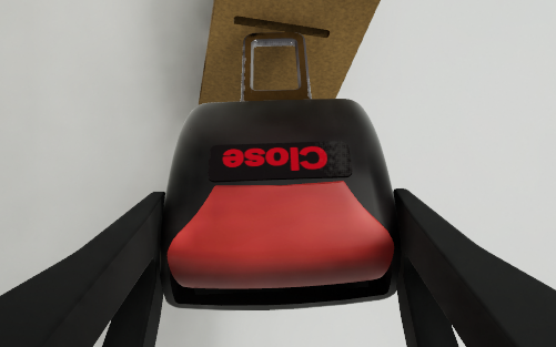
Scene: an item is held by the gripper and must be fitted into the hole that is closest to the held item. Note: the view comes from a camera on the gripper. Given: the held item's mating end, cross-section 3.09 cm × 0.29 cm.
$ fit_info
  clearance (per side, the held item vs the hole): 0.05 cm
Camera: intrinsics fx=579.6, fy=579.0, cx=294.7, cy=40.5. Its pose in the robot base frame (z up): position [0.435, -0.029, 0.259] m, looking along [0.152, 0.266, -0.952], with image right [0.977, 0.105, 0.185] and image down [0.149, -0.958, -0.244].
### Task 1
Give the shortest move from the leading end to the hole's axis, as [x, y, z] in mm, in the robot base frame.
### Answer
[2.3, 0.7, 1.4]
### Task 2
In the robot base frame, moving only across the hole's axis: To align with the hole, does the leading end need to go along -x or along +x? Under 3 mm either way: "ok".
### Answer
ok
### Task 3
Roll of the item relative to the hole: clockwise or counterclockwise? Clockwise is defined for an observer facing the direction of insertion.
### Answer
counterclockwise
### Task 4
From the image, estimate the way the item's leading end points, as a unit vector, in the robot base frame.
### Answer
[-0.02, 0.78, -0.62]
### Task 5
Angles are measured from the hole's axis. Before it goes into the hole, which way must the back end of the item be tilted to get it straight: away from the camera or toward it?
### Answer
The back end must be tilted 11.5° away from the camera.
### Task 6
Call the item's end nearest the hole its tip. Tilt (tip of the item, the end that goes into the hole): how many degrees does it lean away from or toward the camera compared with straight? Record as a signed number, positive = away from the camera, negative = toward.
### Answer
11.5°
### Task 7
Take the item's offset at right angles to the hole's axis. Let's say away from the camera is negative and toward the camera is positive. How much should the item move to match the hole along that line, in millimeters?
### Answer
+1.1 mm
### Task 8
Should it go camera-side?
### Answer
Yes.
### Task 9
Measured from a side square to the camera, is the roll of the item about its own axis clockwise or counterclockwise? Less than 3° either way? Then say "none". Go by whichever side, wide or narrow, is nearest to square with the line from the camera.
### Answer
none
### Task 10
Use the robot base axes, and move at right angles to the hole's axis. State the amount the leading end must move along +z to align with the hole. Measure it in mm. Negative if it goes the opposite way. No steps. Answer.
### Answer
1.4
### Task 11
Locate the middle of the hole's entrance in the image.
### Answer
(282, 27)
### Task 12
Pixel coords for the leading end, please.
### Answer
(274, 34)
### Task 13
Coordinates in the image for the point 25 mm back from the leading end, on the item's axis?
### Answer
(275, 85)
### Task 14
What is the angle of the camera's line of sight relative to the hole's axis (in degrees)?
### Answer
46.9
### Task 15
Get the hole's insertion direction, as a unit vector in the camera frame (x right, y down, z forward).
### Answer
[0.01, -0.75, 0.67]
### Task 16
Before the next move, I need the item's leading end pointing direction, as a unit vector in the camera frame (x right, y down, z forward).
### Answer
[-0.05, -0.60, 0.80]
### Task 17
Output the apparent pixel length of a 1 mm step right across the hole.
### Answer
3.1
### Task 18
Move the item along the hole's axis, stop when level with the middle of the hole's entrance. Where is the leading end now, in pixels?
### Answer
(274, 29)
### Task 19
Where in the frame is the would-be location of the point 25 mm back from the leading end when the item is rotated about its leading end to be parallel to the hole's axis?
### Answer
(271, 97)
